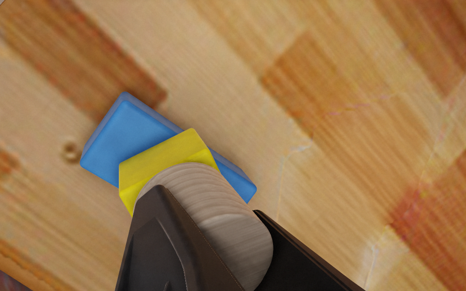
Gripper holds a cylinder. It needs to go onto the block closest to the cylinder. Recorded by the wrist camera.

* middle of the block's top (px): (186, 213)
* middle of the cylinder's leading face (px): (183, 207)
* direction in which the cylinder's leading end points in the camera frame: [-0.41, -0.40, 0.82]
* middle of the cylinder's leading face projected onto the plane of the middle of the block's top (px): (180, 200)
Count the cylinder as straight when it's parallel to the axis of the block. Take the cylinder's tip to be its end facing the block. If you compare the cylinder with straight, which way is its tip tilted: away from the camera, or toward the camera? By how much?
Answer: Toward the camera, 12 degrees
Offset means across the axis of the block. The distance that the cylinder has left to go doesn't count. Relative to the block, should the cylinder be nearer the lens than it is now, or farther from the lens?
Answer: Farther
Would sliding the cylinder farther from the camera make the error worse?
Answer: No
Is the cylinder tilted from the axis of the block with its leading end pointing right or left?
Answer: left
